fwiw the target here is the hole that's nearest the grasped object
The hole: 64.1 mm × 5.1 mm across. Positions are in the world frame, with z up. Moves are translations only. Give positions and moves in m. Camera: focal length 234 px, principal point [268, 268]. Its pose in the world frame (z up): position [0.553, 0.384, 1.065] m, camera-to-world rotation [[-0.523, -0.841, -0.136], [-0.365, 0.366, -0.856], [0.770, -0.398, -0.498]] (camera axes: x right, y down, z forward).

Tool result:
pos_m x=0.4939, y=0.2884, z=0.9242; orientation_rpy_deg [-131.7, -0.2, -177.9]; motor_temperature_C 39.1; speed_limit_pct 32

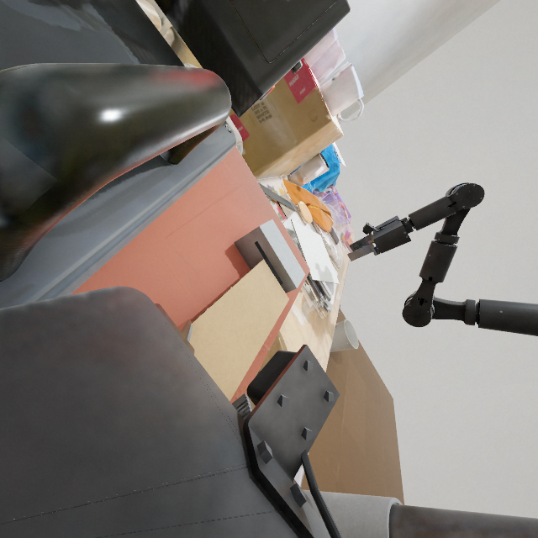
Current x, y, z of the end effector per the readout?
x=0.4939, y=0.2884, z=0.9242
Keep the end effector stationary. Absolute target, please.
x=0.4939, y=0.2884, z=0.9242
